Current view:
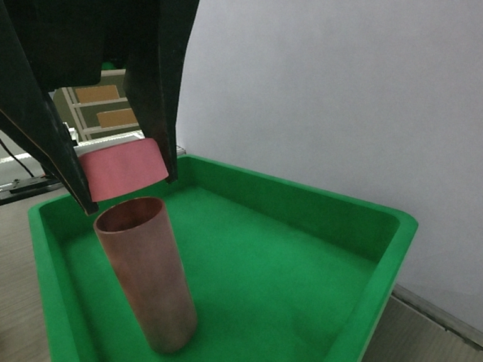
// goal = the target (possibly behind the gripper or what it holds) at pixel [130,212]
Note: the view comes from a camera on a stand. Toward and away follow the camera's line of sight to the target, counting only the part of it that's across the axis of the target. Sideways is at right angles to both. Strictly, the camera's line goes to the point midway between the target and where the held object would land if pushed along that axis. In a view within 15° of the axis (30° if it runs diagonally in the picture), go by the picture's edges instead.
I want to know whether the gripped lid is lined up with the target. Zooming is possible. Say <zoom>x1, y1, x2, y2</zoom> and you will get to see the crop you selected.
<zoom>80, 150, 220, 290</zoom>
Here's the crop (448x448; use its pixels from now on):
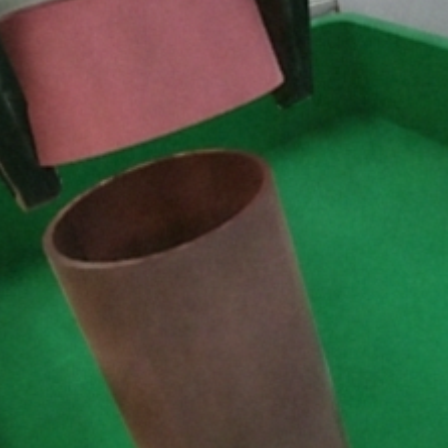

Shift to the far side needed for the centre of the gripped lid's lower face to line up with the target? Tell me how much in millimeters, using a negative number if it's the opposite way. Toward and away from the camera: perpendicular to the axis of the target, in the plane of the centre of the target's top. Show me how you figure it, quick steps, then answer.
Lower end at (166, 117), target at (163, 200)
Gap along the axis ≈ 16.0 mm
Pushed straight on, it lands at (191, 189)
Its miss has a component of 1.3 px to the far side
Scale that way ≈ 2.22 px/mm
Offset = 1.3 / 2.22 = 0.6 mm
Final answer: -0.6

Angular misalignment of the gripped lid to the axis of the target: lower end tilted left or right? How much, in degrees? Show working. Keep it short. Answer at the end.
Lower end at (166, 117)
20 mm back along its center line: (125, 15)
If it were straight, that would be at (132, 16)
The difference has a component of 5.6 px left
At about 6.17 px/mm, that's 5.6 / 6.17 = 0.9 mm
Its top leans asin(0.9 / 20) = 3° that way, so its lower end points right
Final answer: Right, 3 degrees

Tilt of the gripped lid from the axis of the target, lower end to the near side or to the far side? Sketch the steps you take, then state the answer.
If it were straight, the gripped lid would be seen about 70° from end-on
It's seen about 84° from end-on
Its top leans 84 - 70 = 14° to the far side, so its lower end points to the near side
Final answer: Near side

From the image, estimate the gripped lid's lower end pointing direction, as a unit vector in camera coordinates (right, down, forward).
[0.27, 0.94, 0.23]

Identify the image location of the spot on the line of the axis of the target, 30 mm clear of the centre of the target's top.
(110, 57)

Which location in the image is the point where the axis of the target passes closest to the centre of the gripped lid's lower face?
(136, 127)

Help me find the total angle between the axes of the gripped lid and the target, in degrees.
14 degrees
